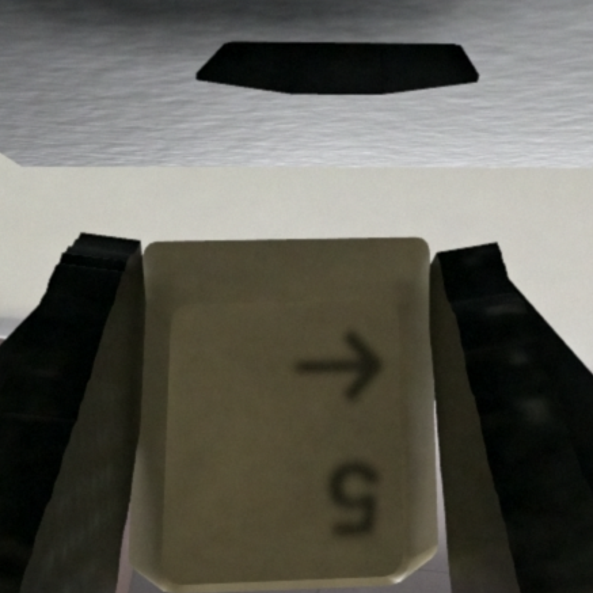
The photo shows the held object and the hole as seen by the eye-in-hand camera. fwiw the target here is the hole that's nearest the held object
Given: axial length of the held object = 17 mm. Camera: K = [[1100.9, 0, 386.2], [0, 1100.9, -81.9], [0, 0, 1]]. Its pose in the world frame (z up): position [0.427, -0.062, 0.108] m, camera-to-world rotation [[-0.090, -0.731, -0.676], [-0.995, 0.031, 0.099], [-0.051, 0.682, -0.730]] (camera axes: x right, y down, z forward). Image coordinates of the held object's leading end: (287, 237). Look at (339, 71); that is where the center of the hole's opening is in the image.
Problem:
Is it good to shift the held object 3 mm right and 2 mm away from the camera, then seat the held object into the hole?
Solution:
No. Tilt the held object's back end 3° toward the camera, pivoting on its leading end. Then make that move, and slide it straight in.
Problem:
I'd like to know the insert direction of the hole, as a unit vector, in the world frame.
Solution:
[0.44, 0.02, -0.90]
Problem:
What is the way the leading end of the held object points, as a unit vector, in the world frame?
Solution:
[0.48, 0.02, -0.88]
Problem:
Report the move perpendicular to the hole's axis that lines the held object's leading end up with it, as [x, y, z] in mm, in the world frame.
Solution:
[-1.9, -2.7, -1.0]
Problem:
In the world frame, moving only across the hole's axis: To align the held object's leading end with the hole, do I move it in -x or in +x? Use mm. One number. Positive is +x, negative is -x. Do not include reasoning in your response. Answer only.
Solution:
-2
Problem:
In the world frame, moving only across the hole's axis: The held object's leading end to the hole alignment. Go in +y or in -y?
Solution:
-y
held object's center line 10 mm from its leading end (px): (285, 426)
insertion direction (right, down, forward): [-0.01, -0.93, 0.36]
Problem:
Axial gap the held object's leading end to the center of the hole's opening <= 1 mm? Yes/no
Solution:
no
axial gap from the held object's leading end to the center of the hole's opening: 10 mm
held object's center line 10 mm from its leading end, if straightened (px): (283, 426)
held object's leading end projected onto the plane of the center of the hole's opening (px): (291, 64)
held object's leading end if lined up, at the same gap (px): (338, 239)
